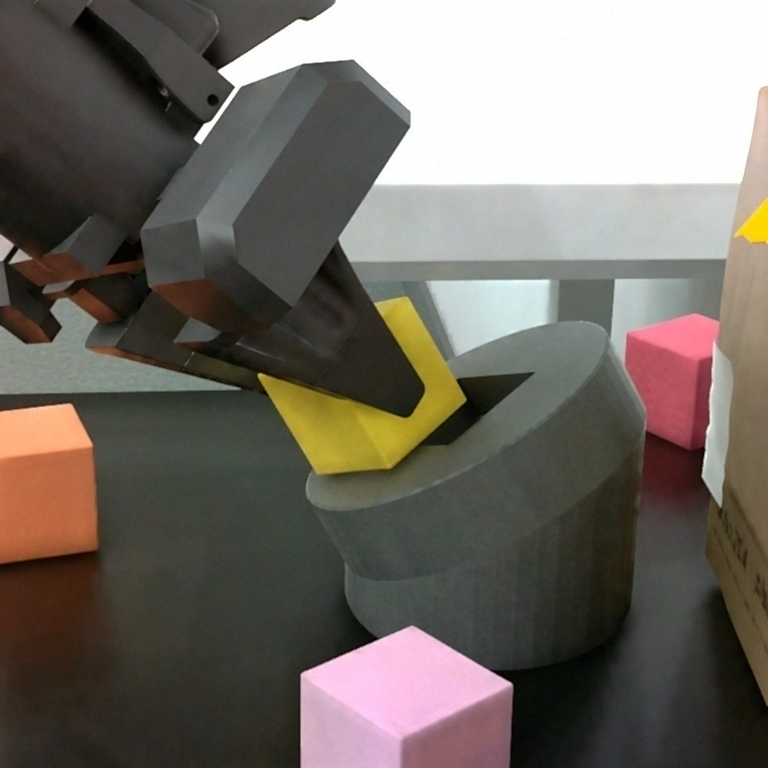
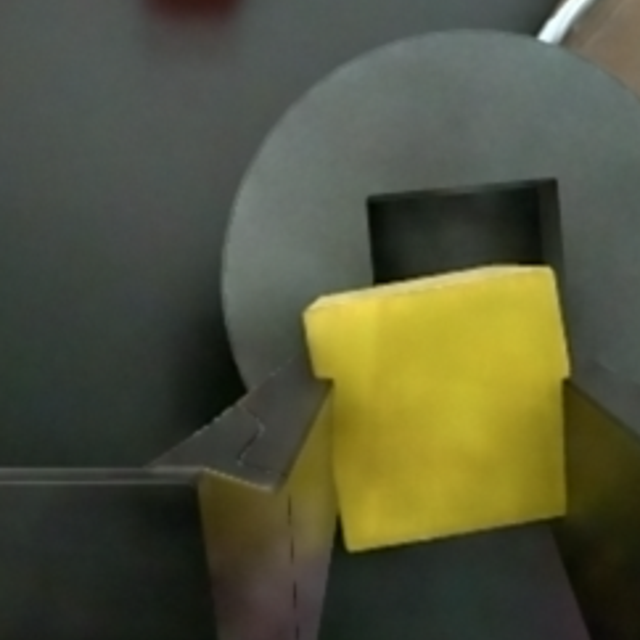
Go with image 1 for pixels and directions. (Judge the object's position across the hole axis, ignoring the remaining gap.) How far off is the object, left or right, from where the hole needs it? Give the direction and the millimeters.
19.3 mm left
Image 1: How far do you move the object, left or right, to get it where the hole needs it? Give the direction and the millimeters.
19.3 mm right
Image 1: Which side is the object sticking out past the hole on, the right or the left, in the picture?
left
